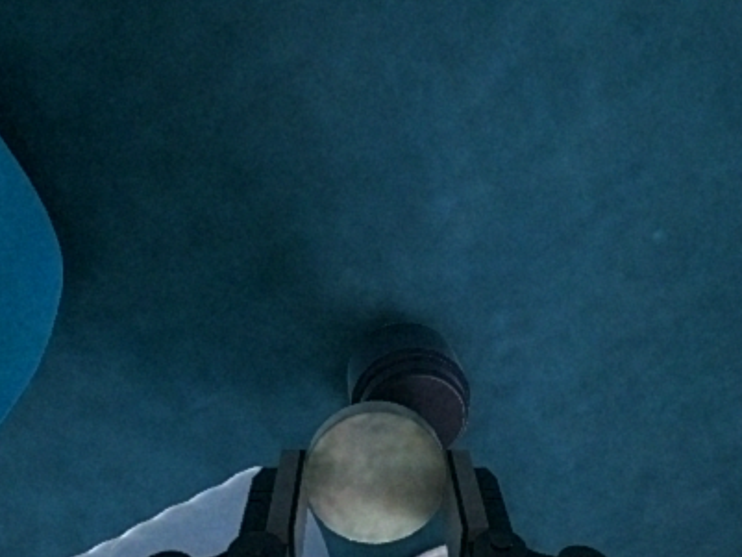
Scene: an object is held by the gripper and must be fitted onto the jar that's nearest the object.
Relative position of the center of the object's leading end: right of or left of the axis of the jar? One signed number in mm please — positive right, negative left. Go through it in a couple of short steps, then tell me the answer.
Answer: Leading end at (375, 465), jar at (416, 420)
Gap along the axis ≈ 18.8 mm
Pushed straight on, it lands at (370, 431)
Its miss has a component of 47.7 px left
Scale that way ≈ 3.16 px/mm
Offset = 47.7 / 3.16 = 15.1 mm
Answer: -15.1
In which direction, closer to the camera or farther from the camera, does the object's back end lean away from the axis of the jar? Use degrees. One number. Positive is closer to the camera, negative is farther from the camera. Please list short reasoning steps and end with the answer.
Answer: Leading end at (375, 465)
10 mm back along its center line: (376, 479)
If it were straight, that would be at (379, 485)
The difference has a component of 6.2 px closer to the camera
At about 2.91 px/mm, that's 6.2 / 2.91 = 2.1 mm
Its back end leans asin(2.1 / 10) = 12° that way, so its leading end points farther from the camera
Answer: 12
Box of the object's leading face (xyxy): [306, 400, 443, 526]
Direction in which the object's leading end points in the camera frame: [-0.09, -0.27, 0.96]
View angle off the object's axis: 23°
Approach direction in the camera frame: [-0.16, -0.46, 0.87]
